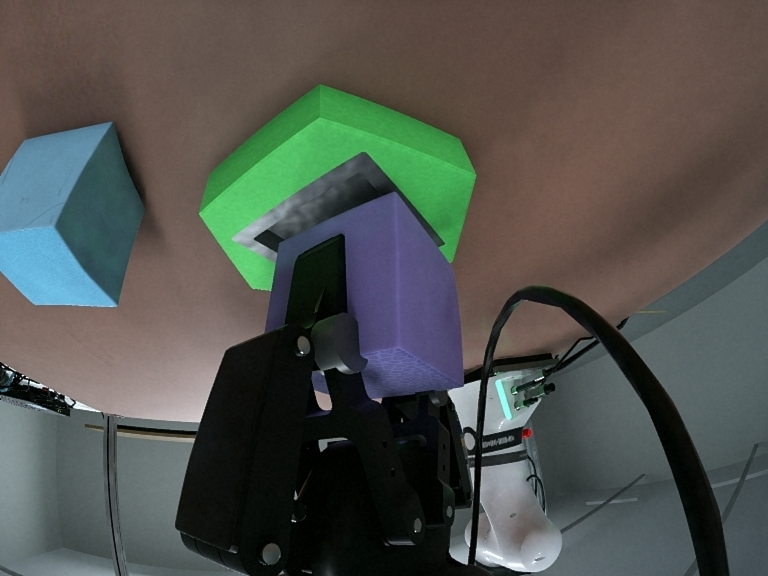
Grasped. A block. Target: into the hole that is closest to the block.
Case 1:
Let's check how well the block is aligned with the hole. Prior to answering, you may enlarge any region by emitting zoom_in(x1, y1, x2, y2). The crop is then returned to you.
zoom_in(210, 130, 560, 480)
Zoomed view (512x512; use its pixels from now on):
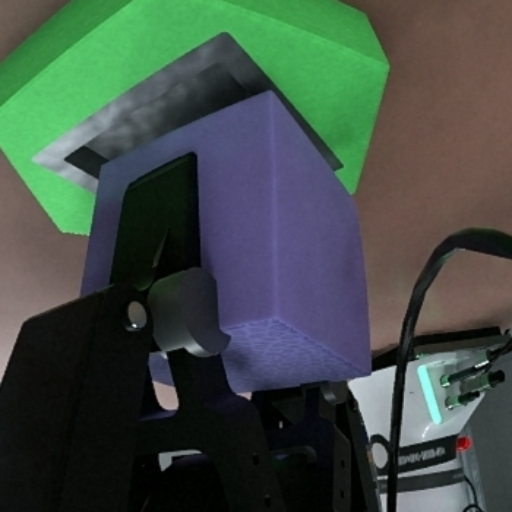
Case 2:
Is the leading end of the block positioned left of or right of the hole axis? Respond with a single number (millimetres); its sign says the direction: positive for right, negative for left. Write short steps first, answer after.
Leading end at (234, 182), hole at (195, 160)
Gap along the axis ≈ 13.3 mm
Pushed straight in, it lands at (229, 150)
Its miss has a component of 35.6 px right
Scale that way ≈ 2.98 px/mm
Offset = 35.6 / 2.98 = 11.9 mm
Answer: 11.9
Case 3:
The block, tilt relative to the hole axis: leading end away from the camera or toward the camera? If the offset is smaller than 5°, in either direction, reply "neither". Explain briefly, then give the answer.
If it were straight, the block would be seen about 56° from end-on
It's seen about 55° from end-on
Its tail end leans 56 - 55 = 1° toward the camera, so its leading end points away from the camera
Answer: neither
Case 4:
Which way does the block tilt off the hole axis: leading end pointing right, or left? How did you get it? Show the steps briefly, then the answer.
Leading end at (234, 182)
50 mm back along its center line: (231, 335)
If it were straight, that would be at (256, 335)
The difference has a component of 24.9 px left
At about 3.68 px/mm, that's 24.9 / 3.68 = 6.8 mm
Its tail end leans asin(6.8 / 50) = 8° that way, so its leading end points right
Answer: right
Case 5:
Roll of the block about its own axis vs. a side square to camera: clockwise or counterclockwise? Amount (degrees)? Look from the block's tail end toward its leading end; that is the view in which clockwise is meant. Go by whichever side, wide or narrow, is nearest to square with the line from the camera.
33° counterclockwise
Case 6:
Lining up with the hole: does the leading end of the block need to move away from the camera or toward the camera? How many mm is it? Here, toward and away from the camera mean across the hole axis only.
3.7 mm away
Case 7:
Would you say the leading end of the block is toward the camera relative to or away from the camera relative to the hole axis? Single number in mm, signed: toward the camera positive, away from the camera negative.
3.7
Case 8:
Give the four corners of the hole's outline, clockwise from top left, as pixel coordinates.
(61, 159), (218, 61), (318, 165), (181, 226)
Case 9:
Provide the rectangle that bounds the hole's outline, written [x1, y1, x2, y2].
[61, 61, 318, 226]
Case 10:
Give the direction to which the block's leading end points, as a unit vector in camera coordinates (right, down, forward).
[0.00, -0.87, 0.50]
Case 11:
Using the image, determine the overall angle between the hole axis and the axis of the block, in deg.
8
